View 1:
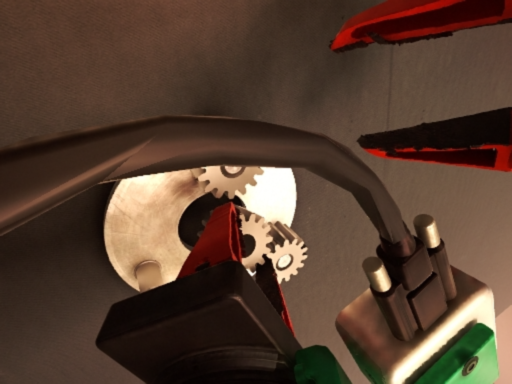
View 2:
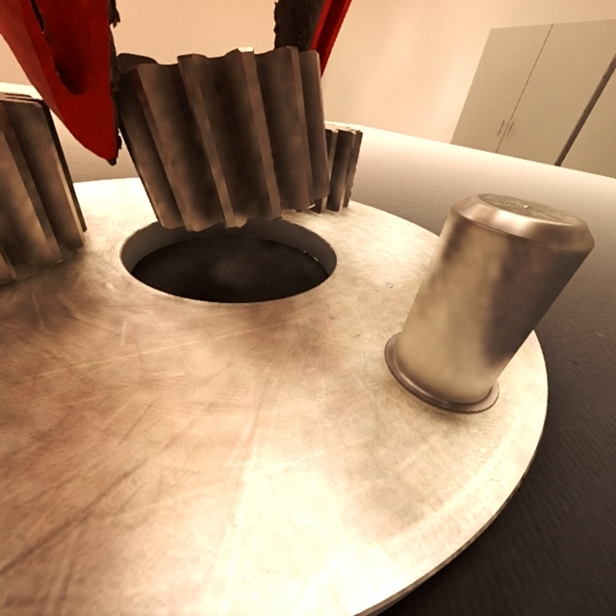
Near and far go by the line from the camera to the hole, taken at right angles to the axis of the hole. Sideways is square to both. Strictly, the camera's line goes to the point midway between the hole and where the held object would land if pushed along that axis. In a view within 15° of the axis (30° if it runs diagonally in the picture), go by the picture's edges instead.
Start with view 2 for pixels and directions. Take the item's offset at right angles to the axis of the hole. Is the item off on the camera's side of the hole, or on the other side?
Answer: the other side
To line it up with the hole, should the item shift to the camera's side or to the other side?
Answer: the camera's side
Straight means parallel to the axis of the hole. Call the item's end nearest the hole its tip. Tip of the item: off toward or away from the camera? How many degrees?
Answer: Toward, 4°
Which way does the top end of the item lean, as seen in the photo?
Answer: Left
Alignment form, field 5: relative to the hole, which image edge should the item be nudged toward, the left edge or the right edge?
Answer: Left edge
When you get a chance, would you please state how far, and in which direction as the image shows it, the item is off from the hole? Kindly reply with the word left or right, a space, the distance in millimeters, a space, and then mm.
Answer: right 2 mm
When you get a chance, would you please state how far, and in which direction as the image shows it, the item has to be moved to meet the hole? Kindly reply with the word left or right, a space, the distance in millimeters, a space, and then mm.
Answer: left 2 mm
